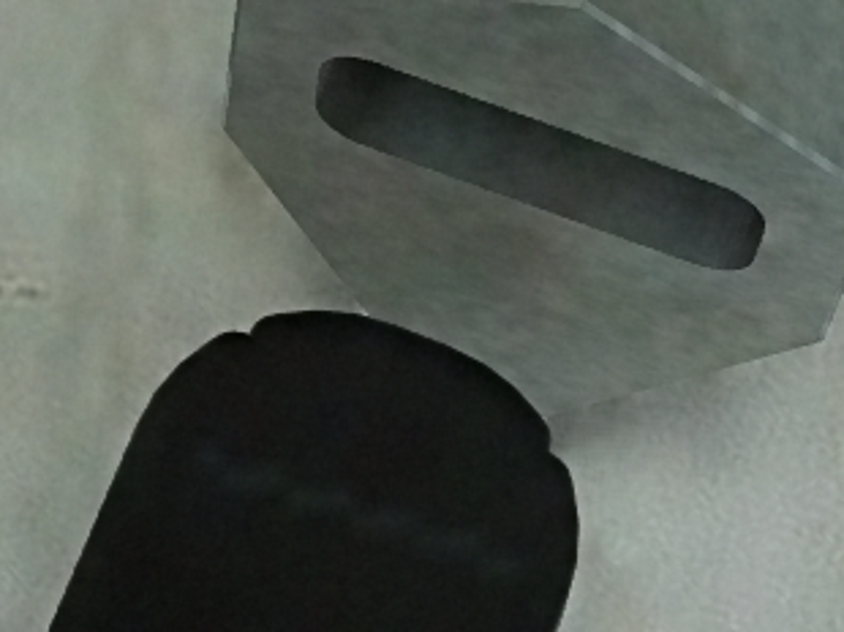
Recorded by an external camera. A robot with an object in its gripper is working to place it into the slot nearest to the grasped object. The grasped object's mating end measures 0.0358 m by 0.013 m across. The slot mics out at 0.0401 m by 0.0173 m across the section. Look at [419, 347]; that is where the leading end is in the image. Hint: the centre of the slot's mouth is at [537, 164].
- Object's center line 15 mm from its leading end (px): [354, 505]
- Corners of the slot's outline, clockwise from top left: [324, 43], [774, 204], [745, 282], [310, 126]
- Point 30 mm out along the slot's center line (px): [421, 475]
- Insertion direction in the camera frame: [0.33, -0.83, 0.44]
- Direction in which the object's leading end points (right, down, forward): [0.36, -0.84, 0.40]
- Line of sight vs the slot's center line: 66.0°
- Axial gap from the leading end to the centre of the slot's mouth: 17.9 mm
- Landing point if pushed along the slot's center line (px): [488, 165]
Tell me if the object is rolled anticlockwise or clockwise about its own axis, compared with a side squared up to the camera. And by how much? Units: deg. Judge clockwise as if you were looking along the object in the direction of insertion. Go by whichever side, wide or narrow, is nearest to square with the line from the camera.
3.8° anticlockwise
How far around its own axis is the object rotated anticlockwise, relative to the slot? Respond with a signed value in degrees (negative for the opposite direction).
+0.5
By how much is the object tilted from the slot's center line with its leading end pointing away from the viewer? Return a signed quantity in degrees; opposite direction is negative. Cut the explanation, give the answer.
-2.4
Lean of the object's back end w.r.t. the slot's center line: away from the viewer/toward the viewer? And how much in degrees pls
2.4° away
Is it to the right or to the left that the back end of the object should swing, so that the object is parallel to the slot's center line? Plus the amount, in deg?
1.4° right
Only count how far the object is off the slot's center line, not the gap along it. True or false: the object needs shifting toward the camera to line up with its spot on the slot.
True
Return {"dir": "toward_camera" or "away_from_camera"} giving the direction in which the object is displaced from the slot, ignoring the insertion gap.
{"dir": "away_from_camera"}
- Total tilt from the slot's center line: 2.8°
